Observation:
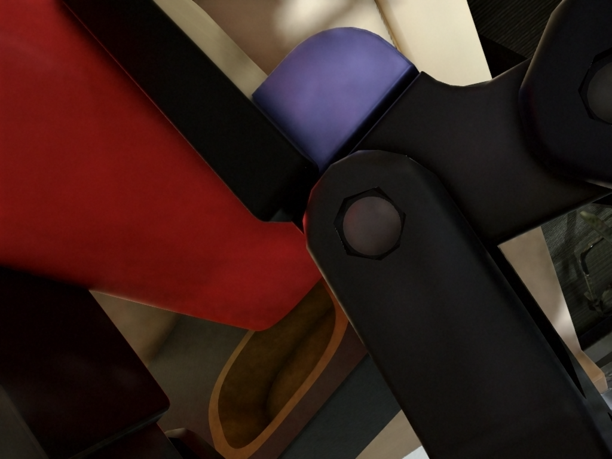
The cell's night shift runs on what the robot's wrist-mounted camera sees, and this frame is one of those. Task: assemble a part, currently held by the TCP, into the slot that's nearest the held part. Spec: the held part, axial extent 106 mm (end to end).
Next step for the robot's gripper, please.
Swing the part's tail end 8° away from the camera, pivoting on its leading end. Shift the part 25.5 mm down in the image and 5.2 mm away from the camera. Then push it straight in.
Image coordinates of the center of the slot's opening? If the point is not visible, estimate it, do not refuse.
[271, 363]
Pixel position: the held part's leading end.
[302, 246]
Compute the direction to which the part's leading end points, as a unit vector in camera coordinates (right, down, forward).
[0.65, 0.30, 0.70]
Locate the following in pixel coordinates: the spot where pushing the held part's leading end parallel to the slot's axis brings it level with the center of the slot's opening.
[314, 251]
